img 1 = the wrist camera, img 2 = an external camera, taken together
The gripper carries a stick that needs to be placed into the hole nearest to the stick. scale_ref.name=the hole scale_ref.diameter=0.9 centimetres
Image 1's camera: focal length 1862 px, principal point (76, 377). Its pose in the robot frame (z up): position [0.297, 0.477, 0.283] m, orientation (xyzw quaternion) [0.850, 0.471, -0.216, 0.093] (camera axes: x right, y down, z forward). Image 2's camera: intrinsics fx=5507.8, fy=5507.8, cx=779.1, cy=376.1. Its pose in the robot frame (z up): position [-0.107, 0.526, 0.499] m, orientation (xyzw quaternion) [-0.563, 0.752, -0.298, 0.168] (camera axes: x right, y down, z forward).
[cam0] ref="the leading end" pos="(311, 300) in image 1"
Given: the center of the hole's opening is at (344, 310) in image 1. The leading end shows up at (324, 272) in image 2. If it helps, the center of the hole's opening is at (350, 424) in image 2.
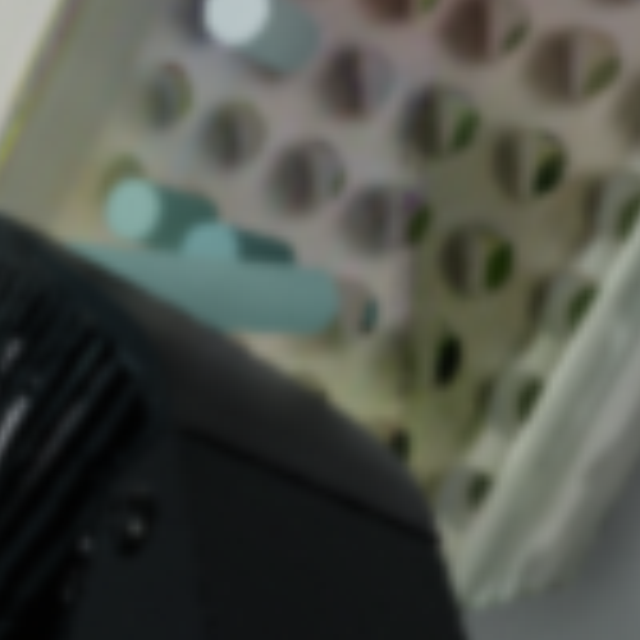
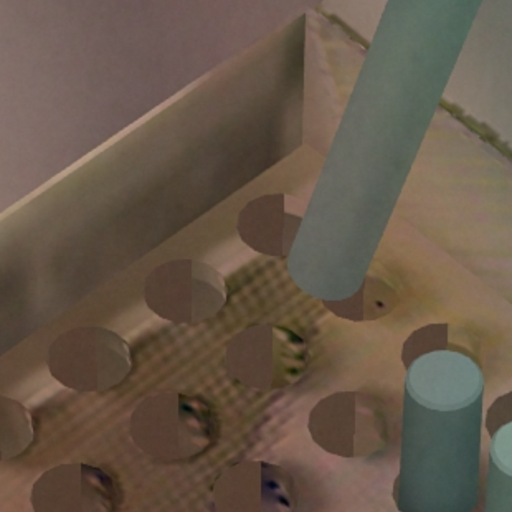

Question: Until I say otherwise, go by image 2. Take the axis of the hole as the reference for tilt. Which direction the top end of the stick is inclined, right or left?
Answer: It is inclined to the right.

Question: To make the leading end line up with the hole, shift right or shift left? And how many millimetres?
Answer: 3.2 mm right

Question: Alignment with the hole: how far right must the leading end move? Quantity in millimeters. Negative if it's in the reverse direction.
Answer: 3.2

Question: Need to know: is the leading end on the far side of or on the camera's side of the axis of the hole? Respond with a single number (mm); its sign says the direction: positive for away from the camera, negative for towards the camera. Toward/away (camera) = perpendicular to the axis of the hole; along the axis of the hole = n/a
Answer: 1.6

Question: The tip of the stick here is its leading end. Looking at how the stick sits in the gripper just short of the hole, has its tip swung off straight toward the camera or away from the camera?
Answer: Its tip has swung 2° away from the camera.

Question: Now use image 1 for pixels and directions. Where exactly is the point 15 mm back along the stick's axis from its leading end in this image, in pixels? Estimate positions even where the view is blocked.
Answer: (237, 295)

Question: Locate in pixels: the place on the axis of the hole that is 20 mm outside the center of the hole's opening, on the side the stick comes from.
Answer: (289, 297)

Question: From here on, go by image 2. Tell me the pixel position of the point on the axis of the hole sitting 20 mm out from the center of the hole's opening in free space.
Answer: (355, 299)

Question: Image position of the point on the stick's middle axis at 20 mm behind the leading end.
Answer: (374, 148)

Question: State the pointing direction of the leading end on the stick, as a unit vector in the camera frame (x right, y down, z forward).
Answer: [-0.31, 0.59, 0.74]

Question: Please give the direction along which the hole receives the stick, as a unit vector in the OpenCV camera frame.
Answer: [-0.08, 0.64, 0.77]

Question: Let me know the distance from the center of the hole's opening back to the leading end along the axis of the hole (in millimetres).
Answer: 22.1

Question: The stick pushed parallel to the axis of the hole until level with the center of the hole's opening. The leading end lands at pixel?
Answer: (319, 411)

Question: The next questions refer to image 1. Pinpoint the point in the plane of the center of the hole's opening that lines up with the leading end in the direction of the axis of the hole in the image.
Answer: (371, 315)
